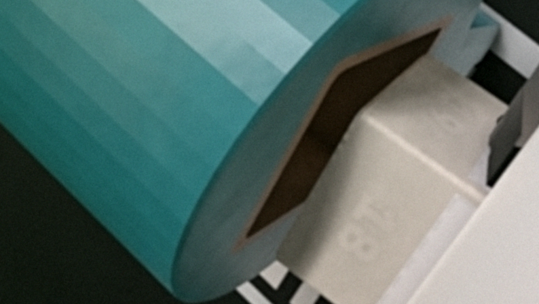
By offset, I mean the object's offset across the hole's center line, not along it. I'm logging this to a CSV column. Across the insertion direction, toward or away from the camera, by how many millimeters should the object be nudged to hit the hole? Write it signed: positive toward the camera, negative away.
-2.8

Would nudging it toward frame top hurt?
No

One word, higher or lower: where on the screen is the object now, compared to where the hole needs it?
lower

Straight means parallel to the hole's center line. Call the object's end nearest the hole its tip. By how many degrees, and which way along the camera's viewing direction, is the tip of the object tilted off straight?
6° toward the camera

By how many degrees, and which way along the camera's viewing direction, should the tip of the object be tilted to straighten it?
6° away from the camera

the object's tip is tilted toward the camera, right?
yes

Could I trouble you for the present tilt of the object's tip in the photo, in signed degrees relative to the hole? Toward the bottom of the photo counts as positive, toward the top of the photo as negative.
+5°

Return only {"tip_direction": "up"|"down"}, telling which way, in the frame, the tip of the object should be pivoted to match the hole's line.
{"tip_direction": "up"}

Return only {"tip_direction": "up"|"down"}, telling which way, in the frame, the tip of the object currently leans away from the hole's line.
{"tip_direction": "down"}
